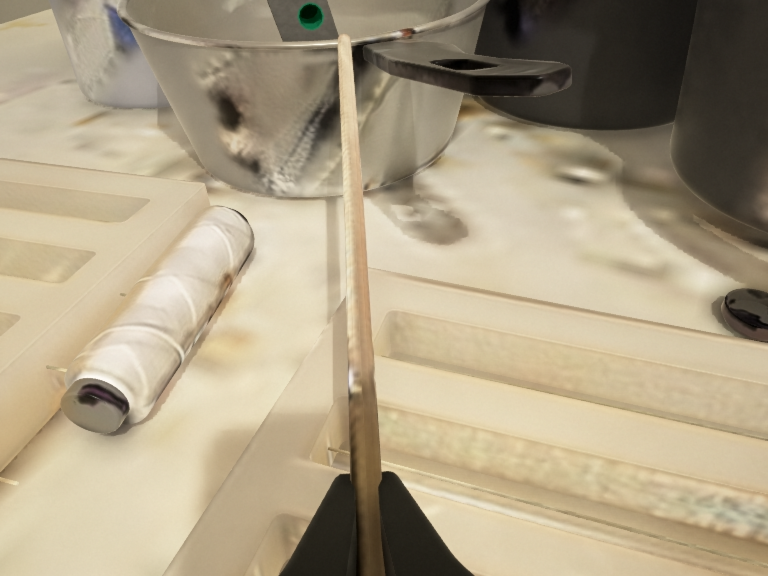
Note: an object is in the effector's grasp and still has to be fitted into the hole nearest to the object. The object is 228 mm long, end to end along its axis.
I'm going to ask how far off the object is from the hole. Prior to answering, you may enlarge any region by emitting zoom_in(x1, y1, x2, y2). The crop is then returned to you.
zoom_in(280, 0, 390, 110)
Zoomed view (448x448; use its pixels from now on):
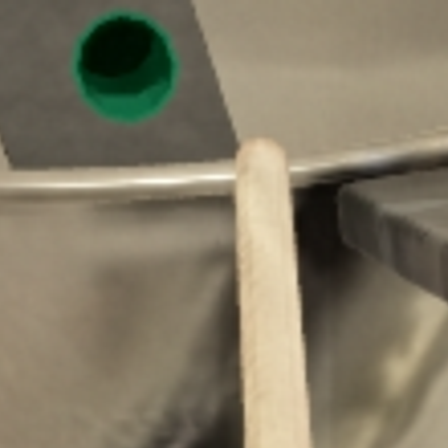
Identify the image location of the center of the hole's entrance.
[125, 67]
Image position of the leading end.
[261, 162]
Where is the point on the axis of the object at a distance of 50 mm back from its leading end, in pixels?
[271, 382]
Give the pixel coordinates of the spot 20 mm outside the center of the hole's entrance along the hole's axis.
[145, 113]
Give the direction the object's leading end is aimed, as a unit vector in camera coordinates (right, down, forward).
[-0.06, -0.65, 0.75]
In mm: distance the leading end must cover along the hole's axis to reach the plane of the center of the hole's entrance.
Hard to tell when looking along the axis: about 41 to 75 mm. A look from the side would settle it.
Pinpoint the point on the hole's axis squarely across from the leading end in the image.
[190, 217]
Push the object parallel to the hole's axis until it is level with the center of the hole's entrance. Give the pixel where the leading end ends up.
[185, 19]
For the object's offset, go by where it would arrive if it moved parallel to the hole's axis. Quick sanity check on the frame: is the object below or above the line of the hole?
Above
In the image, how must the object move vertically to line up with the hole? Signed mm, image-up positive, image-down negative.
-4.8 mm
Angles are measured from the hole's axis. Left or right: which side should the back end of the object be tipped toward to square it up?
Right
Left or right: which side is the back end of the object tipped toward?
Left
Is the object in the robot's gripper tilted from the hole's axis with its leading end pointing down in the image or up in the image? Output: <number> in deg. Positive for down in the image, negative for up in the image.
-4.4
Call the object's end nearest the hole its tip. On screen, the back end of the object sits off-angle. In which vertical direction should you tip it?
Up
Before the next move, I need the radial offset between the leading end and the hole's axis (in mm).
8.6 mm
